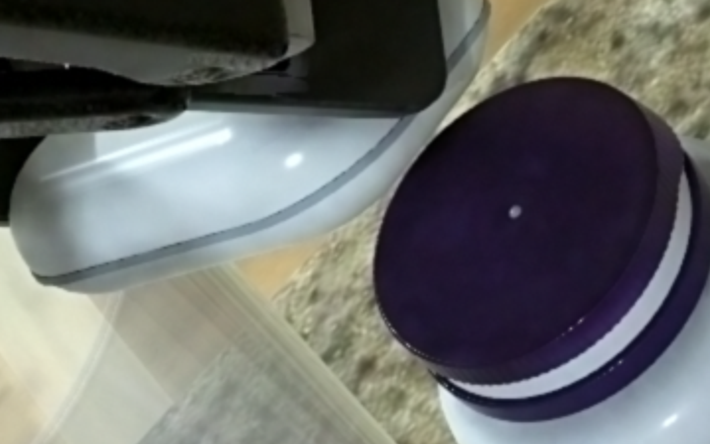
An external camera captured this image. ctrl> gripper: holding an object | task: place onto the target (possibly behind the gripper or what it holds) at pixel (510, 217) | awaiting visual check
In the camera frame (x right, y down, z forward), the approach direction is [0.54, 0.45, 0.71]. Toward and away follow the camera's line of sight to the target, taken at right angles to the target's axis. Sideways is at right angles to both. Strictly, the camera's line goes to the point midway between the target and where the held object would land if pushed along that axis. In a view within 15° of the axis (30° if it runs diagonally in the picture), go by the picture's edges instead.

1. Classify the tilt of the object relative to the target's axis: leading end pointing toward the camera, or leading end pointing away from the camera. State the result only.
toward
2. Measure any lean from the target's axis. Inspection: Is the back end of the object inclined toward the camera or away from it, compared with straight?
The back end is inclined 22° away from the camera.
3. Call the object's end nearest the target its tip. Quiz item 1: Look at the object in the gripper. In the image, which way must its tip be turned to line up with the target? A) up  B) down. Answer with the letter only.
A
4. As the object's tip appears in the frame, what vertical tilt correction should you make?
Tip tilted up
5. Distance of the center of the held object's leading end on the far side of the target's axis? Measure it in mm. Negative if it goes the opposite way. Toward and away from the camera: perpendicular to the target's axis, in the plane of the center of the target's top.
+18.4
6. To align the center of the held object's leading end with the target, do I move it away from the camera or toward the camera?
toward
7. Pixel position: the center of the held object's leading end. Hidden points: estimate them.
(288, 184)
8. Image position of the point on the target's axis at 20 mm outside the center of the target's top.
(415, 126)
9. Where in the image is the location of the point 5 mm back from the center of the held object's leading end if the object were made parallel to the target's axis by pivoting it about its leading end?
(263, 162)
